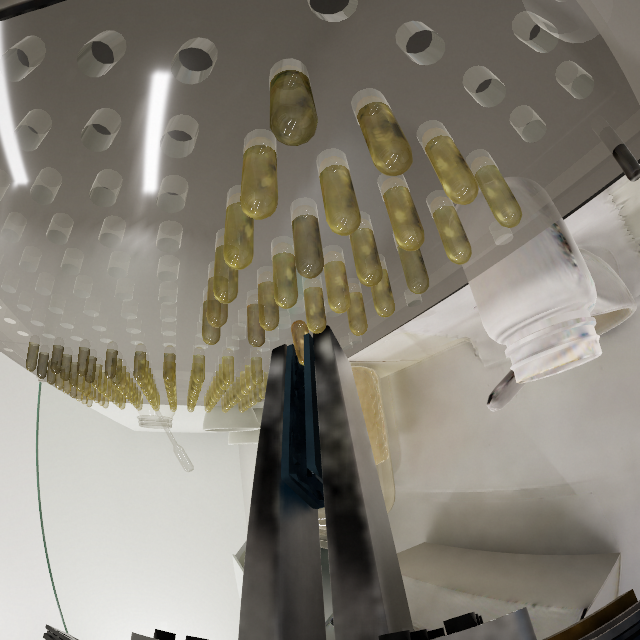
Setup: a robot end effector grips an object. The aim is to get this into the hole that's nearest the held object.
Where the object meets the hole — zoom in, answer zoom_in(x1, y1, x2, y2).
zoom_in(240, 280, 340, 380)
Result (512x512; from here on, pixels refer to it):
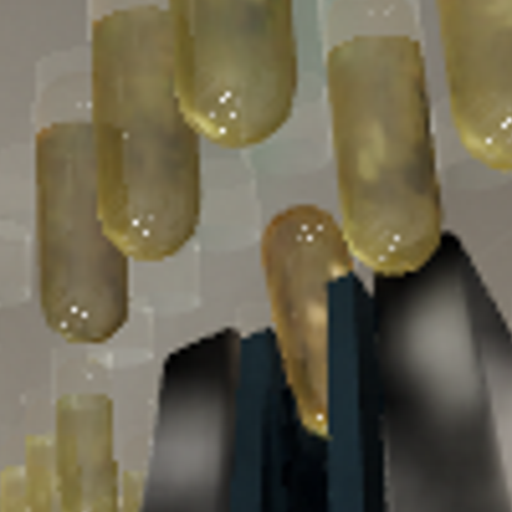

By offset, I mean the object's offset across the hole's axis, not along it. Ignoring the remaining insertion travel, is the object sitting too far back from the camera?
Yes.

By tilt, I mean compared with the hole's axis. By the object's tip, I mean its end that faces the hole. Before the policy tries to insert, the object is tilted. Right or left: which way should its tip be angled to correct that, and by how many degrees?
Right, 5.7 degrees

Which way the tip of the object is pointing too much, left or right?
It points too much to the left.

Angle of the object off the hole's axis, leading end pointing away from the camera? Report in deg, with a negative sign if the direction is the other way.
22.6

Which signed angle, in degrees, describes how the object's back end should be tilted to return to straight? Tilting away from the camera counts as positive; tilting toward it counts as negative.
+22.6°
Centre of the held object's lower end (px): (296, 217)
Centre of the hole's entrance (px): (288, 157)
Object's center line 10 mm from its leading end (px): (320, 320)
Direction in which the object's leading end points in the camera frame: [-0.21, -0.69, 0.69]
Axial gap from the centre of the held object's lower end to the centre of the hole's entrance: 4 mm
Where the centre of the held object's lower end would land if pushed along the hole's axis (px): (291, 167)
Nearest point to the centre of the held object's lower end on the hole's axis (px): (293, 208)
